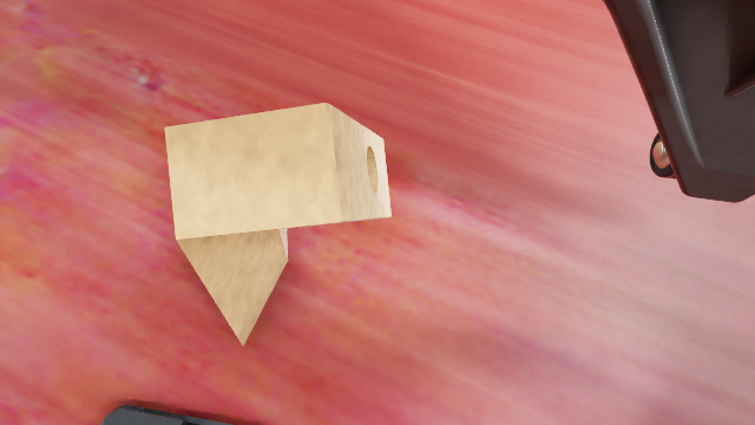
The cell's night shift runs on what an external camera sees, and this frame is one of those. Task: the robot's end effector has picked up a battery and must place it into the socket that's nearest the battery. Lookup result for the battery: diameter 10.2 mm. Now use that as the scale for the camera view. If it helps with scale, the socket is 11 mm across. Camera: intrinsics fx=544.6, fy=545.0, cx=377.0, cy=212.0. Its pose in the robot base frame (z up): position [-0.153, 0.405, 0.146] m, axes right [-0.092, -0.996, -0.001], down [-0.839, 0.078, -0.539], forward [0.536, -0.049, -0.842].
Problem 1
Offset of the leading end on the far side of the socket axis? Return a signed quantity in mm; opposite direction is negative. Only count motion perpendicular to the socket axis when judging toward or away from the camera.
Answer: -7

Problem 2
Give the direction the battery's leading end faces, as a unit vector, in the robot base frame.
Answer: [0.13, 0.98, 0.12]

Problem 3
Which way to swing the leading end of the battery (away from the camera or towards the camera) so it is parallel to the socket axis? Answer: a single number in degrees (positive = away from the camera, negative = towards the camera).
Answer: 15

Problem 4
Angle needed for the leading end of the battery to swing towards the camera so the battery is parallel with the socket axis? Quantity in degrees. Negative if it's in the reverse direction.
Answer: -15

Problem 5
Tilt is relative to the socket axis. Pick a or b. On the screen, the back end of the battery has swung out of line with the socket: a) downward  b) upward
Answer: a

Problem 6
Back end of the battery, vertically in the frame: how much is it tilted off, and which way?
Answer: 13°, down

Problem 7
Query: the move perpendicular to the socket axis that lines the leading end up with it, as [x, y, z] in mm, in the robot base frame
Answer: [6.6, -1.5, -3.5]

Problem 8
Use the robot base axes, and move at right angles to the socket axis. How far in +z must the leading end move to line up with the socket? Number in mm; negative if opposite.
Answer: -3

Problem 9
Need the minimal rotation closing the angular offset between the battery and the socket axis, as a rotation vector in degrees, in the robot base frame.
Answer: [-20, 3, 1]
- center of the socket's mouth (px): (372, 169)
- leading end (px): (657, 150)
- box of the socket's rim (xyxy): [366, 145, 377, 193]
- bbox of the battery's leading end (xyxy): [642, 125, 673, 175]
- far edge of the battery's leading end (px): (643, 150)
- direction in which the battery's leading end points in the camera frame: [-0.99, -0.10, -0.08]
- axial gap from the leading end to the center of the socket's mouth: 58 mm
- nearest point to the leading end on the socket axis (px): (645, 135)
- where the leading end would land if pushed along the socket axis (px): (368, 185)
